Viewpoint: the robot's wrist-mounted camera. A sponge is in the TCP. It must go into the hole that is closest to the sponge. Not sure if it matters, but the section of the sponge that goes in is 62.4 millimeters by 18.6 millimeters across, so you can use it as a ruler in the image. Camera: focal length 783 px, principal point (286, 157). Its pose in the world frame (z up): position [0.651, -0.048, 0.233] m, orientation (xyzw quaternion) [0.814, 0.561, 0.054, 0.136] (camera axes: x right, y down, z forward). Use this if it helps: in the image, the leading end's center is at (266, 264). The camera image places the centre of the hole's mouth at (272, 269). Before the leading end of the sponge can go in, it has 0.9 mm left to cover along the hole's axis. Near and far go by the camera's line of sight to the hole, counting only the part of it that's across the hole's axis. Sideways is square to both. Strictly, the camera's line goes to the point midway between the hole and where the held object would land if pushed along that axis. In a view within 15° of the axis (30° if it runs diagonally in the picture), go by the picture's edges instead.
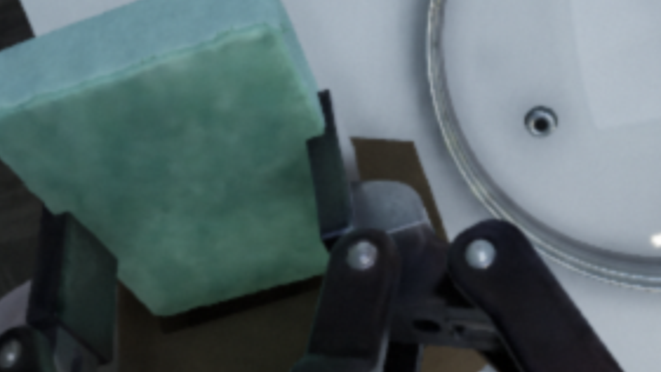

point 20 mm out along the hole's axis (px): (242, 227)
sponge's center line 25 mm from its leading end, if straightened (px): (228, 210)
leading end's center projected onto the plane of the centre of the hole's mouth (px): (267, 266)

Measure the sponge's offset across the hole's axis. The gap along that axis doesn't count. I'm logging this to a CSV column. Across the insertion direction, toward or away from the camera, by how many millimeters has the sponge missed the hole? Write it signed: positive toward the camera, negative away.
-1.6

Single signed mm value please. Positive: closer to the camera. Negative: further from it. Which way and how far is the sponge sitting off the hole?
-1.6

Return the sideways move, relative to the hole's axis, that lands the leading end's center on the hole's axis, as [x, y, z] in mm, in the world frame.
[0.7, 1.0, 1.1]

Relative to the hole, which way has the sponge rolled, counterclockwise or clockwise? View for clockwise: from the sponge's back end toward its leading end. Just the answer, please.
clockwise

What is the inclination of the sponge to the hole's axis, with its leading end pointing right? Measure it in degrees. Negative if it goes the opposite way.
-1

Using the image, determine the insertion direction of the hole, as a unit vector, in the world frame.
[0.84, 0.00, -0.54]

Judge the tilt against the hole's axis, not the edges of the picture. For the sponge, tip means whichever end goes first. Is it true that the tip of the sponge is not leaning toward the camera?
Yes

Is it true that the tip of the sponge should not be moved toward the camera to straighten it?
No
